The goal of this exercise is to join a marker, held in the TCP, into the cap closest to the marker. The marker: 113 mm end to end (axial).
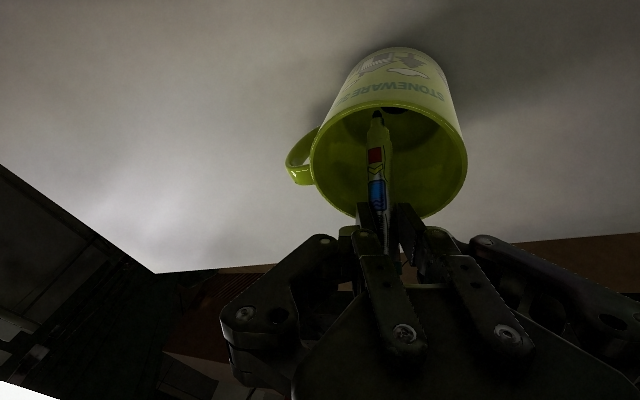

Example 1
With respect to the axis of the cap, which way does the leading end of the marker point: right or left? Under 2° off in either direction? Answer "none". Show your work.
Leading end at (376, 110)
50 mm back along its center line: (380, 180)
If it were straight, that would be at (359, 179)
The difference has a component of 20.8 px right
At about 1.56 px/mm, that's 20.8 / 1.56 = 13.3 mm
Its back end leans asin(13.3 / 50) = 15° that way, so its leading end points left
=> left

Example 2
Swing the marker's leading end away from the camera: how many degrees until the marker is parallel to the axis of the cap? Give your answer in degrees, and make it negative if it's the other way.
-2
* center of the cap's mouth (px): (393, 107)
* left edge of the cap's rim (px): (382, 105)
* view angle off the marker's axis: 59°
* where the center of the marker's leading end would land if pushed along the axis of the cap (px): (378, 104)
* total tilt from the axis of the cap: 16°
